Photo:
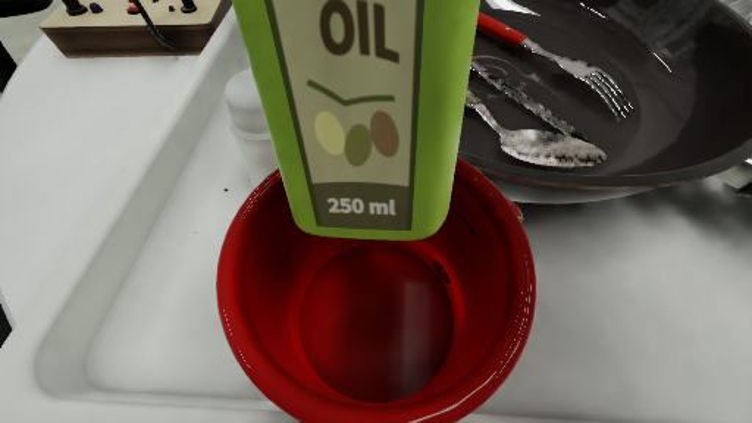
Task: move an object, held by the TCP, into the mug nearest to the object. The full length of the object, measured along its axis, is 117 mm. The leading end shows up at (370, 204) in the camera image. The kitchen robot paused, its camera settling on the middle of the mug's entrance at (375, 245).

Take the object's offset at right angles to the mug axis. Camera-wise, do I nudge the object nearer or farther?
nearer
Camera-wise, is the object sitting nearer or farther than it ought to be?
farther
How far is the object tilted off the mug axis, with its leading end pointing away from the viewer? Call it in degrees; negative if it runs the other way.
-16
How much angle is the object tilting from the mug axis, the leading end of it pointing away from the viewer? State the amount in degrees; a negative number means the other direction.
-16
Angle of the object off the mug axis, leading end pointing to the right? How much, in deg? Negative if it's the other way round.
2
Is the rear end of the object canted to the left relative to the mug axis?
Yes
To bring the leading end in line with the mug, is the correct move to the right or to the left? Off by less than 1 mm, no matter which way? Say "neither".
Right
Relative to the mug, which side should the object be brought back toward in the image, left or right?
Right
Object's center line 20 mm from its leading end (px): (366, 143)
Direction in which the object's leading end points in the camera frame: [0.04, 0.75, 0.66]
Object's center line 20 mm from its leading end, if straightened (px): (369, 157)
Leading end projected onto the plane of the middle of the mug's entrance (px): (370, 213)
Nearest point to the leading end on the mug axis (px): (375, 236)
